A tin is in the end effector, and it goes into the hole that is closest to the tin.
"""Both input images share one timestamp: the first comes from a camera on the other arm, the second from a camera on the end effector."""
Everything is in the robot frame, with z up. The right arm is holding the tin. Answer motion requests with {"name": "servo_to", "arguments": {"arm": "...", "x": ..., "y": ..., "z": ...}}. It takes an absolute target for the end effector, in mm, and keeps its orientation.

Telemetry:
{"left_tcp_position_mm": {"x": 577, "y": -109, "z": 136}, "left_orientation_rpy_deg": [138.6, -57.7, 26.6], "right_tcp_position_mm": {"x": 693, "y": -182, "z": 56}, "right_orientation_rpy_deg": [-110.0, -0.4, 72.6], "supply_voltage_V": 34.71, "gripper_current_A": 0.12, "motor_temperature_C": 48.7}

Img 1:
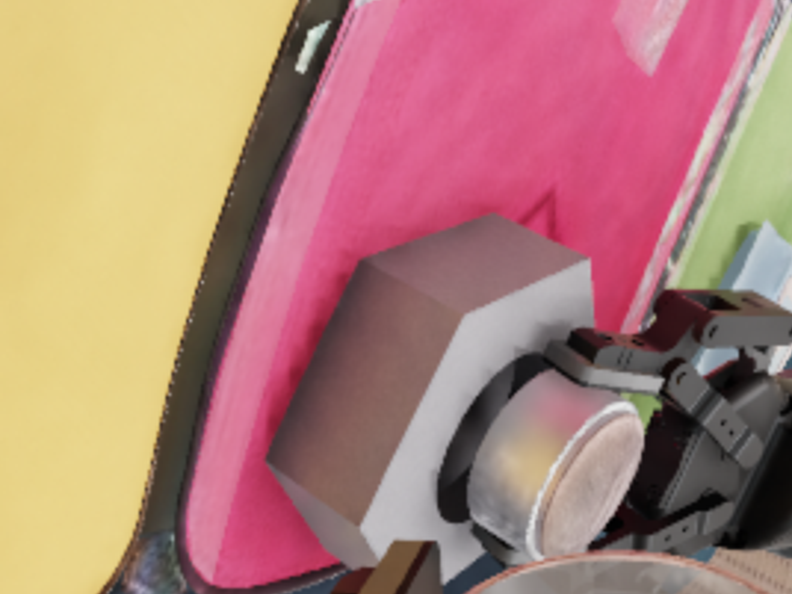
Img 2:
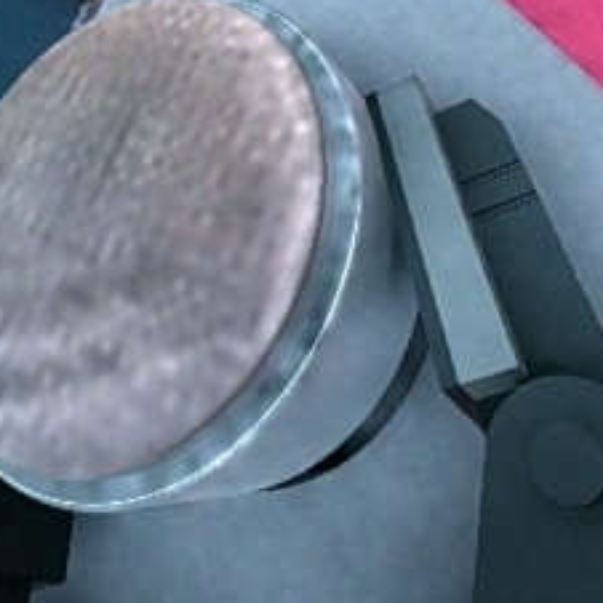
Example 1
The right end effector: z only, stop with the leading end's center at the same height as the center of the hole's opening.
{"name": "servo_to", "arguments": {"arm": "right", "x": 693, "y": -182, "z": 46}}
